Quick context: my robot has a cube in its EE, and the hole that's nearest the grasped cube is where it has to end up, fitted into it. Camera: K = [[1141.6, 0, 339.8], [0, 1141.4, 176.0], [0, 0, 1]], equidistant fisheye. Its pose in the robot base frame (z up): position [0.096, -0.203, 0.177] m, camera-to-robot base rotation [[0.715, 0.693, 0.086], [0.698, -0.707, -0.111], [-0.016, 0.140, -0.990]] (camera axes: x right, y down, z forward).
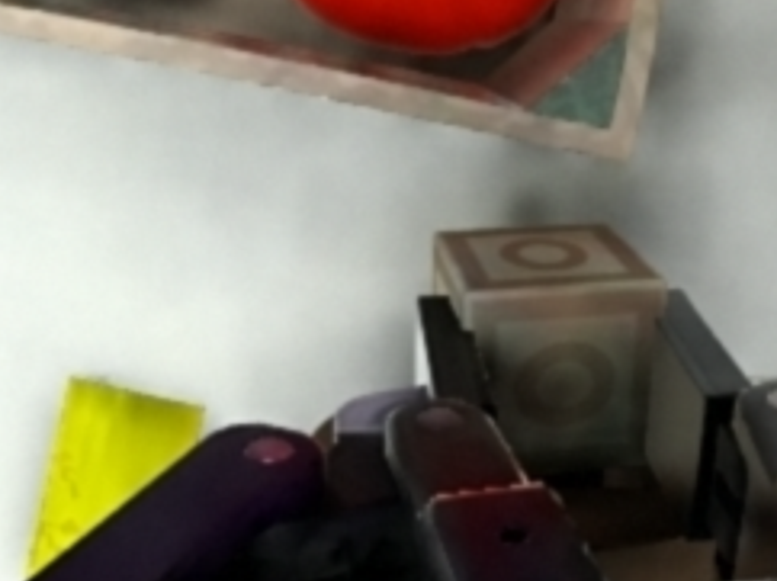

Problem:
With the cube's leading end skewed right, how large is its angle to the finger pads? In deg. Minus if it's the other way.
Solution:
0

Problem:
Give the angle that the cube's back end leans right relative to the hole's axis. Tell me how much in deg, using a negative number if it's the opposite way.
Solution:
-2

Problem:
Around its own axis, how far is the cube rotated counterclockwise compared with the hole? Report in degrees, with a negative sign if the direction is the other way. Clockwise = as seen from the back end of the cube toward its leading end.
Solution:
7

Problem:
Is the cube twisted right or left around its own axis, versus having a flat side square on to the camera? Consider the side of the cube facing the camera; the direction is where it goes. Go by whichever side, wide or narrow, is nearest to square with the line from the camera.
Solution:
right

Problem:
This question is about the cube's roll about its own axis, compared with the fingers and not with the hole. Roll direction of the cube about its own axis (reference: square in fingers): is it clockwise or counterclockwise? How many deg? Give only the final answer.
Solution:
4° counterclockwise

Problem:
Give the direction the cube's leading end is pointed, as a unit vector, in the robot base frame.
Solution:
[0.71, -0.70, -0.11]

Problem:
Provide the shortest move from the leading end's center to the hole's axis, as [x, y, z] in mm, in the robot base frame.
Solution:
[-0.4, -0.3, -0.3]

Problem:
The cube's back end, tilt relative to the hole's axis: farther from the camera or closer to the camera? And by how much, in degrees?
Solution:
7° closer

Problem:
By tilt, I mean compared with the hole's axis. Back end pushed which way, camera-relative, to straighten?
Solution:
Away from the camera.

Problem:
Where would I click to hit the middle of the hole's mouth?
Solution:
[531, 449]

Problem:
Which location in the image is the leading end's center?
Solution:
[536, 430]

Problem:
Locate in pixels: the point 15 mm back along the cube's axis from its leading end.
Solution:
[540, 342]

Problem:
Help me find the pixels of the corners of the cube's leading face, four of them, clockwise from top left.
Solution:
[430, 397], [599, 385], [654, 466], [461, 484]

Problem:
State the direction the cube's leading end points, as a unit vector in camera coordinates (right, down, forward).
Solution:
[0.02, 0.97, 0.25]

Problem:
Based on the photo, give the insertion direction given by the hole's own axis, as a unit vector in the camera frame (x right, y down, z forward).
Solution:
[-0.03, 0.99, 0.14]

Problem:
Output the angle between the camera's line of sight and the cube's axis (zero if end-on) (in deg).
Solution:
63

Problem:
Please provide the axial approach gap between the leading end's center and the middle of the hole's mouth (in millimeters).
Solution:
3

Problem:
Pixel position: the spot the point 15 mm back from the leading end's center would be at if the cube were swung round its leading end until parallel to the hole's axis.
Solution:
[543, 338]

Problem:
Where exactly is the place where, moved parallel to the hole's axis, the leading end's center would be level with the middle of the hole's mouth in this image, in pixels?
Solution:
[535, 449]
